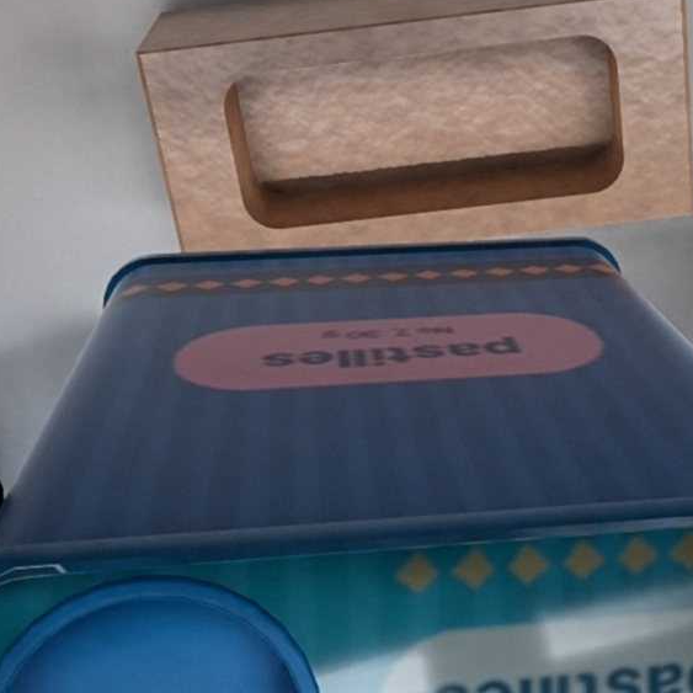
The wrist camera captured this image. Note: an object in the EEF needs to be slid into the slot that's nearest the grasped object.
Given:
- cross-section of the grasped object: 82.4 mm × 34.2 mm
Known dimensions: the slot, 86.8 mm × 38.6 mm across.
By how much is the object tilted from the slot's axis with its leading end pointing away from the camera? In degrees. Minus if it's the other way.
16
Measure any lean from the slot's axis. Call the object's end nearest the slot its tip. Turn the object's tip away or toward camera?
toward
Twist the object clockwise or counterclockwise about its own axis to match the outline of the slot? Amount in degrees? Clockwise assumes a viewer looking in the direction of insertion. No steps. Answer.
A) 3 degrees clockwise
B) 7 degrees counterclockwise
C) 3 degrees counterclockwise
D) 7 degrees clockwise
B
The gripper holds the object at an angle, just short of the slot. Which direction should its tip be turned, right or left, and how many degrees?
Right, 6 degrees
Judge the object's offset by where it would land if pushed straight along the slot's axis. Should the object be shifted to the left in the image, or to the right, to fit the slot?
It should be shifted to the right.
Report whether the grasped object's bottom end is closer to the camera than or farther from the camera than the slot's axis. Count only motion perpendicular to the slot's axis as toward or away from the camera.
farther
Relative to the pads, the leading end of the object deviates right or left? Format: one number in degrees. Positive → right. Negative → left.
-7
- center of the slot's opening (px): (426, 135)
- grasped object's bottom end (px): (369, 347)
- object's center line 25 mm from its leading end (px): (381, 407)
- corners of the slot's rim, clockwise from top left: (217, 77), (615, 30), (626, 189), (248, 233)
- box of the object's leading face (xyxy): [105, 235, 618, 463]
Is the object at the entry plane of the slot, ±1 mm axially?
no
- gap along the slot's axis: 77 mm
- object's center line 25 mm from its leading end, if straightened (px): (362, 451)
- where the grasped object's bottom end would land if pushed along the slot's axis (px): (384, 144)
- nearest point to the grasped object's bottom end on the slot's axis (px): (427, 334)
